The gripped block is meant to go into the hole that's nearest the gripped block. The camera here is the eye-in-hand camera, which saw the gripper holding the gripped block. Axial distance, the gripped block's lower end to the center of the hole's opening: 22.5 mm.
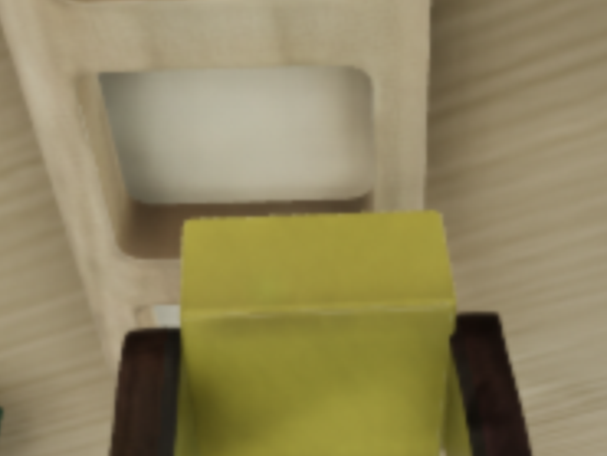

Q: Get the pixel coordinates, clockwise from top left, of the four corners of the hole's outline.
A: (71, 73), (374, 65), (376, 254), (120, 261)
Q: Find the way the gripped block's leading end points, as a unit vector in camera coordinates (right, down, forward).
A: [-0.08, -0.68, 0.73]
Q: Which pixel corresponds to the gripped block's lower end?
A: (313, 297)
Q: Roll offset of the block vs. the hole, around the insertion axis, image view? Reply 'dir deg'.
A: cw 2
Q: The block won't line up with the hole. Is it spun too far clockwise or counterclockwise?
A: It's spun 2° too far clockwise.
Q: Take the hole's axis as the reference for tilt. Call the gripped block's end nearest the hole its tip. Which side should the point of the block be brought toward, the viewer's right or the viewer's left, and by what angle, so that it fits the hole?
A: The viewer's right, 3°
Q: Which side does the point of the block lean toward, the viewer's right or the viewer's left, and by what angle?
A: The viewer's left, 3°
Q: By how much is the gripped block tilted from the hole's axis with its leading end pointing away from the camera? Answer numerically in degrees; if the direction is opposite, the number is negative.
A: 7
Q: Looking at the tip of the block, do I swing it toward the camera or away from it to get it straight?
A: Toward
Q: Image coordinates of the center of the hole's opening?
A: (236, 171)
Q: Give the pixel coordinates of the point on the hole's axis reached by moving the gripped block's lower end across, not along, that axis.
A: (229, 298)
